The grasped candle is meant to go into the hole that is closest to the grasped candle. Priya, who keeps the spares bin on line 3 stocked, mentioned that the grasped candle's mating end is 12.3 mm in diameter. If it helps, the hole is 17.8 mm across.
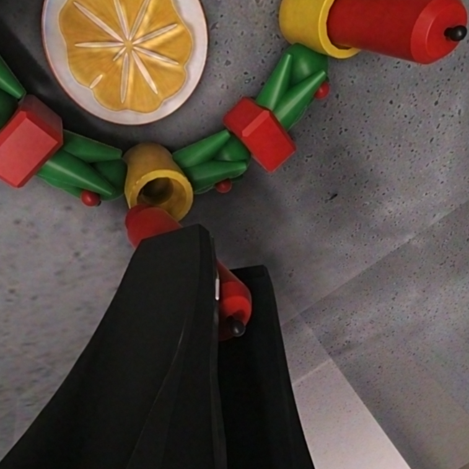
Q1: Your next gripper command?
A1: Swing the grasped candle's tail end 10.8 degrees to the left and 4.0 degrees away from the viewer, pivoting on its leading end. Shift the grasped candle 9.6 mm to the right. Then slide it straight in.

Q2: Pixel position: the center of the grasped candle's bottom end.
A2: [140, 218]

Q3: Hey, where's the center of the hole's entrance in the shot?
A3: [162, 200]

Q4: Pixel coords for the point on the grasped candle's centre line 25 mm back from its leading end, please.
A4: [167, 249]

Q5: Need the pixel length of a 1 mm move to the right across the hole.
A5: 2.7

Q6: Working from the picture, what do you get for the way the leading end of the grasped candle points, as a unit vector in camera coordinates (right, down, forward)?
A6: [-0.47, -0.40, 0.78]

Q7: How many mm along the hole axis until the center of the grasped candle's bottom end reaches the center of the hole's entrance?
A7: 3.9 mm

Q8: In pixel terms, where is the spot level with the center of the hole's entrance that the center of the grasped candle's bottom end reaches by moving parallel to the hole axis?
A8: [138, 212]

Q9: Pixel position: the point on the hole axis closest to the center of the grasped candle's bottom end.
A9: [164, 205]

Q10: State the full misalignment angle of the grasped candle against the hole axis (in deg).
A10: 11.6
